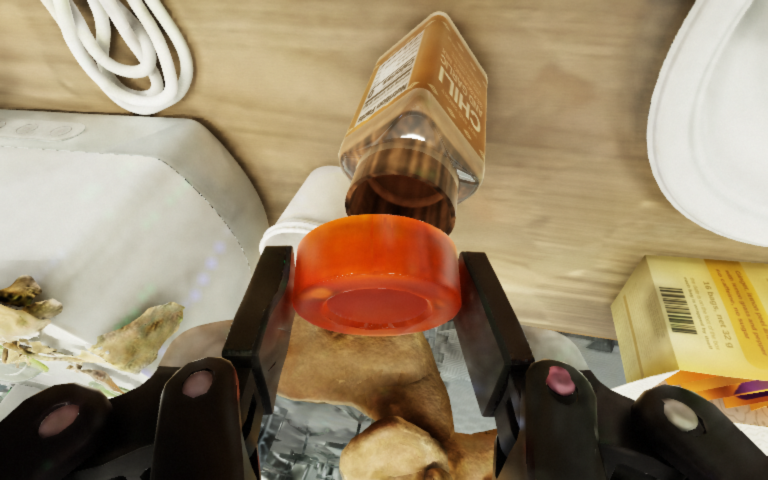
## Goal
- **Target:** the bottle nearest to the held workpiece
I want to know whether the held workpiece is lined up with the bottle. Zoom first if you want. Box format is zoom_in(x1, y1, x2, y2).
zoom_in(240, 120, 500, 380)
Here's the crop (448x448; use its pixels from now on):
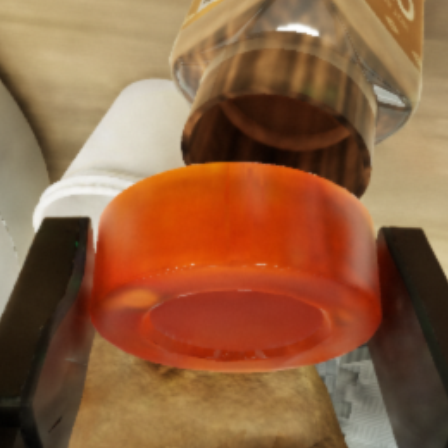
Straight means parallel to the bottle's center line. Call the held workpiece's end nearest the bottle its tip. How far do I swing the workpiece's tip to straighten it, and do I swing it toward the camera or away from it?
6.6°, away from the camera
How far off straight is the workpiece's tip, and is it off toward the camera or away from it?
6.6°, toward the camera
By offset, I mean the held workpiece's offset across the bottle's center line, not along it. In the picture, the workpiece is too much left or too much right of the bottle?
Too much left
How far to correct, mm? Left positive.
-3.2 mm
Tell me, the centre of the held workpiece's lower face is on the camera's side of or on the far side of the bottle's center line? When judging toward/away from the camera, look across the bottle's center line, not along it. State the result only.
Camera's side
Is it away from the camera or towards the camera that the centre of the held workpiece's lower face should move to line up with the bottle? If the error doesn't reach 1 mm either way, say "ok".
Away
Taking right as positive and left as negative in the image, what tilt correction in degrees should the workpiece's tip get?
12.1°
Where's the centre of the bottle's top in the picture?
(274, 163)
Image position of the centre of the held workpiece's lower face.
(237, 240)
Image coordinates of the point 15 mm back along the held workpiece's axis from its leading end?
(236, 328)
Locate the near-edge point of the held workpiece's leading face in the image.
(258, 160)
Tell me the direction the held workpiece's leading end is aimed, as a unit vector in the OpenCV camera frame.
[0.00, -0.85, 0.53]
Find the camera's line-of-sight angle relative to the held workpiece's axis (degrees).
61.2 degrees
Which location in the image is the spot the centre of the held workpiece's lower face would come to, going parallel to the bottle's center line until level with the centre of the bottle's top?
(262, 138)
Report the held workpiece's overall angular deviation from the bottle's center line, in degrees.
13.7 degrees
